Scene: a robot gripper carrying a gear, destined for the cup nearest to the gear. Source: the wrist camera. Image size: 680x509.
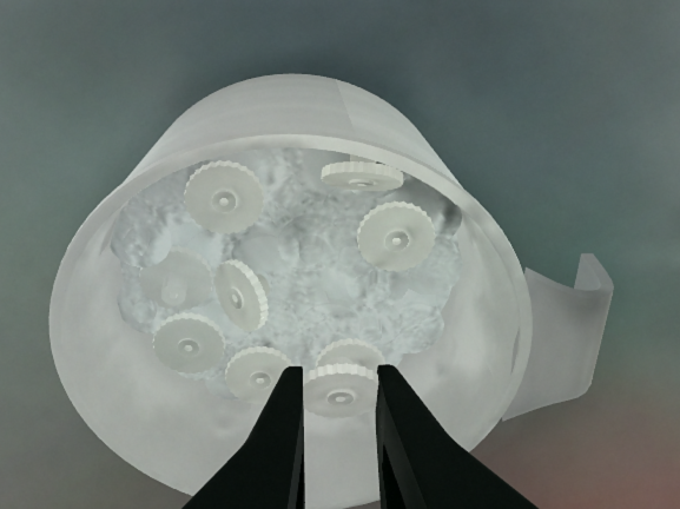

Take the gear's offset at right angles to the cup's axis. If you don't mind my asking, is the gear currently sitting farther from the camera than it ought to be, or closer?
closer

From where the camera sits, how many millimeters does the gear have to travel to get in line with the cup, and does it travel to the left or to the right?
9.2 mm, to the left

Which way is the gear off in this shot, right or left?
It's off to the right.

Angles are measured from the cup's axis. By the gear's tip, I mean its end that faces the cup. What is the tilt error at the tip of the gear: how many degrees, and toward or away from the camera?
16° toward the camera

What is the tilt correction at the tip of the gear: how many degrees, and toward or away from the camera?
16° away from the camera
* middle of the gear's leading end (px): (338, 364)
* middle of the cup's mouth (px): (290, 351)
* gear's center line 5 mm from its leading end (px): (339, 387)
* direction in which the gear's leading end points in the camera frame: [-0.01, -0.77, 0.64]
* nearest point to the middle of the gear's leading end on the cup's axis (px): (290, 369)
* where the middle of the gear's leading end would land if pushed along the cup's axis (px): (337, 346)
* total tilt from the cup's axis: 16 deg
